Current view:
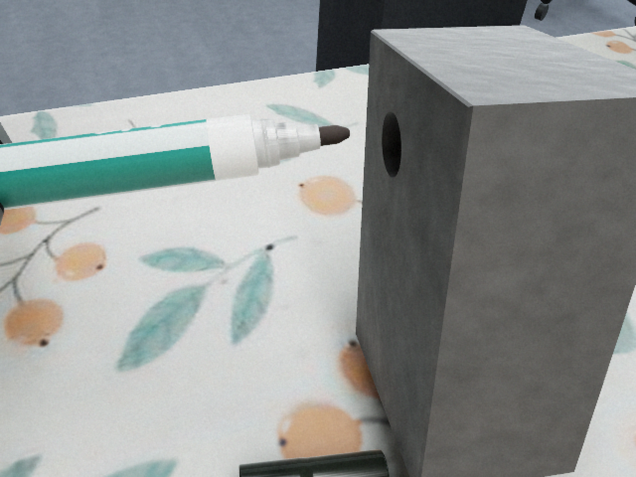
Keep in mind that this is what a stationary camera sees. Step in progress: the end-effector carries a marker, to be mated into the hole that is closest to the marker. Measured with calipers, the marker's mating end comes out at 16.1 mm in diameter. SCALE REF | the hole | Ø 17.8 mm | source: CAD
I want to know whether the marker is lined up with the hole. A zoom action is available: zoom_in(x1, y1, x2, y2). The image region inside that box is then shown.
zoom_in(50, 0, 430, 380)
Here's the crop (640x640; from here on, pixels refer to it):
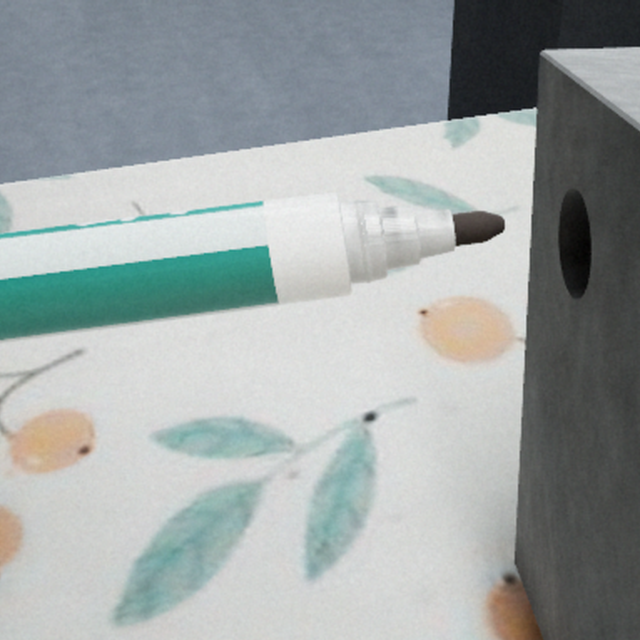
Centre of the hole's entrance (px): [574, 244]
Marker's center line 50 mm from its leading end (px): [188, 264]

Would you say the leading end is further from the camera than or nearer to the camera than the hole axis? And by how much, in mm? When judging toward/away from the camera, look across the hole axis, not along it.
Further, 1 mm
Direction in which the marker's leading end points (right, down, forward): [0.98, -0.14, 0.10]

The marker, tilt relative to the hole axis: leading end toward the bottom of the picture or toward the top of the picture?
Up
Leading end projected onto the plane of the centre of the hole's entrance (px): [572, 219]

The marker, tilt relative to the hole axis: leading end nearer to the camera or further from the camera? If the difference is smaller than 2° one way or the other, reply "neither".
Nearer

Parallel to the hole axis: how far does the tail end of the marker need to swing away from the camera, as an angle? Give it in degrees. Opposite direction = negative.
-3
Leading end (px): [504, 223]
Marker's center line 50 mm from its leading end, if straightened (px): [183, 241]
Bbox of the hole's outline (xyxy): [558, 187, 591, 299]
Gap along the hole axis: 11 mm
